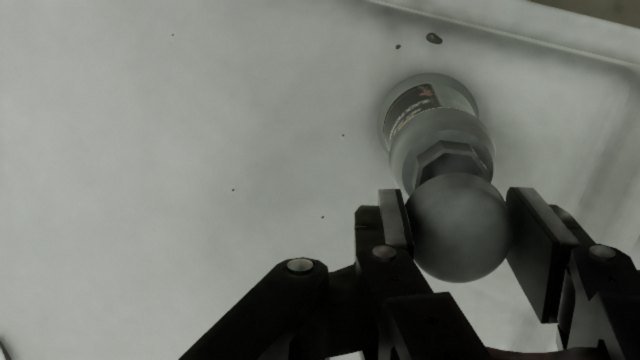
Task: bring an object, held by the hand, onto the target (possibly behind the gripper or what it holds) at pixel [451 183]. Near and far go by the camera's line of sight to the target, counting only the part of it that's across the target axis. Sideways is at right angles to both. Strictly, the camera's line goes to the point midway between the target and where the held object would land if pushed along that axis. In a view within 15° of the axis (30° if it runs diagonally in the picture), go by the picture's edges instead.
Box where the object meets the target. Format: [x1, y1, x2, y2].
[380, 130, 550, 300]
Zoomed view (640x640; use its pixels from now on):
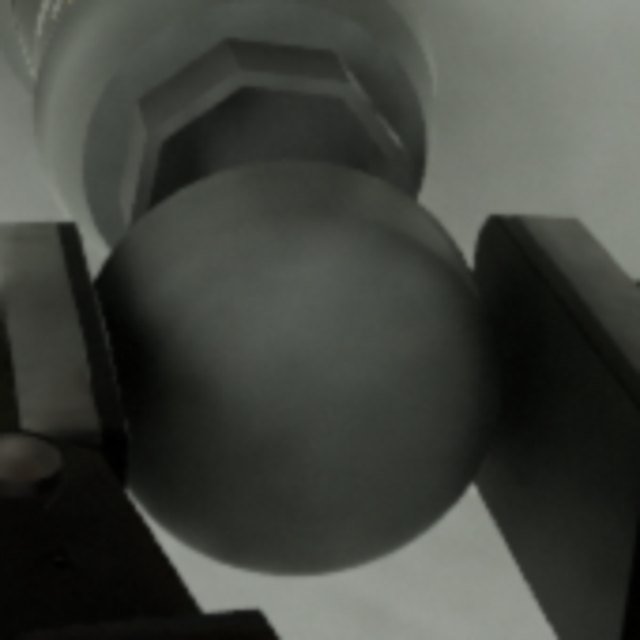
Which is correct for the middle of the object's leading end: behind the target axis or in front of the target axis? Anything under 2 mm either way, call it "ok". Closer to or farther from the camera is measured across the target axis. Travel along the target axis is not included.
ok
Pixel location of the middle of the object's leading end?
(278, 352)
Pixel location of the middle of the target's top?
(268, 199)
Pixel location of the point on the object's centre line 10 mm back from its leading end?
(304, 406)
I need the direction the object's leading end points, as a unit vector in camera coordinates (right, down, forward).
[0.04, -0.32, 0.95]
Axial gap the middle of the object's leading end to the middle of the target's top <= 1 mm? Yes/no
no
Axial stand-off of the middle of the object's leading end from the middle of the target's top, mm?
25.7 mm
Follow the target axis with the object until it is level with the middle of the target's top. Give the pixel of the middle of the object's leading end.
(231, 217)
